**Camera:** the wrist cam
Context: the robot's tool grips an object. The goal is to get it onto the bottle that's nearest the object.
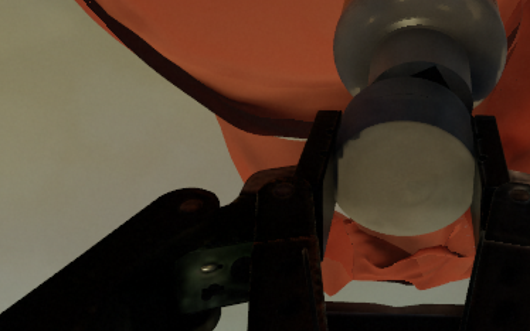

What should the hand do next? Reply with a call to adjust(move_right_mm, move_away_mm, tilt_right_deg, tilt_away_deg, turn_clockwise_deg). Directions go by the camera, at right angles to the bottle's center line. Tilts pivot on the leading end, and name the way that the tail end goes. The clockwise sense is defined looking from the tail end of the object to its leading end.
adjust(3.6, -7.4, 1, 2, 0)
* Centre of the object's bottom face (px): [406, 131]
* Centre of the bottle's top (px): [419, 105]
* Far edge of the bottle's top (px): [418, 147]
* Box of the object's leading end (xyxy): [340, 77, 472, 182]
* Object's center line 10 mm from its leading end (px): [405, 156]
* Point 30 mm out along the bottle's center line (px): [418, 188]
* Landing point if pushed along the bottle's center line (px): [406, 125]
